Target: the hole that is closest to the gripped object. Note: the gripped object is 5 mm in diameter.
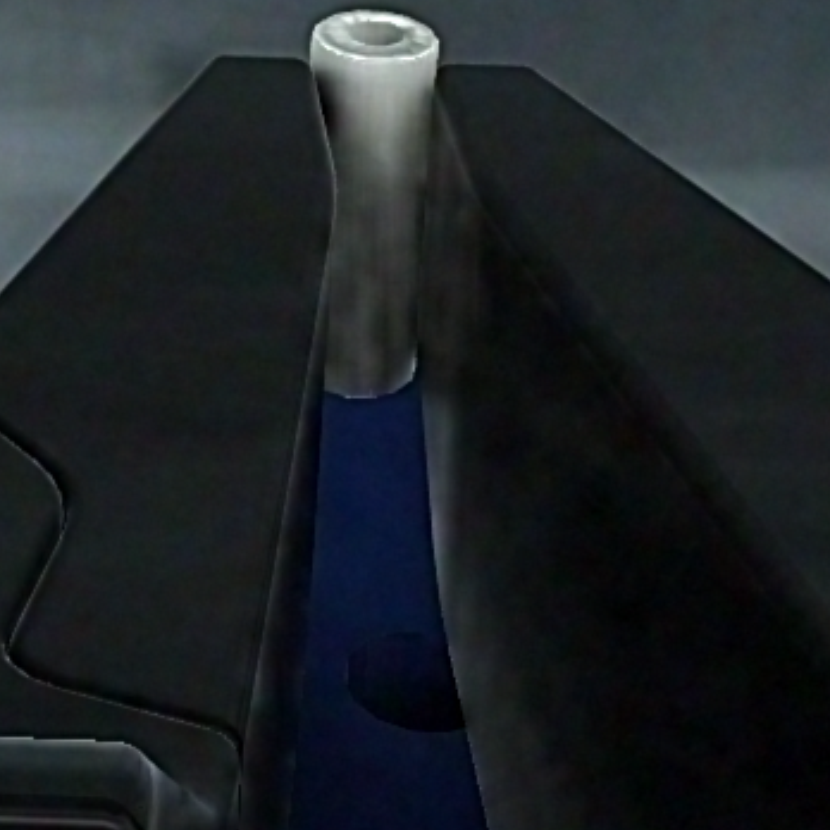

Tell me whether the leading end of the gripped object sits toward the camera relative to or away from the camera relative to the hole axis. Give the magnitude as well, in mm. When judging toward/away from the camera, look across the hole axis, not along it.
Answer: Toward, 2.5 mm
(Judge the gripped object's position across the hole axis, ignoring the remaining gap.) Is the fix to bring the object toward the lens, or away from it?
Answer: Away from the lens, 2.5 mm.
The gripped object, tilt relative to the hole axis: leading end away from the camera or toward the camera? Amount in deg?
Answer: Away, 1°
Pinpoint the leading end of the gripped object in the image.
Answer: (354, 367)
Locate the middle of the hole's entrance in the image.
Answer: (422, 680)
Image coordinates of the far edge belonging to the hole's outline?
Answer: (424, 632)
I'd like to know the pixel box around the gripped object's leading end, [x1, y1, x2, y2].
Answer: [294, 336, 414, 400]
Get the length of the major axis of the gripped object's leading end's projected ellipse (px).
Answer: 120 px
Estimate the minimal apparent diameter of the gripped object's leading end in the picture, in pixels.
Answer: 64 px
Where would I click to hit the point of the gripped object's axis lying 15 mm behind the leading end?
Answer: (375, 34)
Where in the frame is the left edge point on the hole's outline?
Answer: (343, 671)
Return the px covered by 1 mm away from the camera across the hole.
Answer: 14.4
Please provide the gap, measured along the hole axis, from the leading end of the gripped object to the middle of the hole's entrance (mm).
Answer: 16.6 mm
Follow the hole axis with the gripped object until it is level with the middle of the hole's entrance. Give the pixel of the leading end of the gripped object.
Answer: (334, 708)
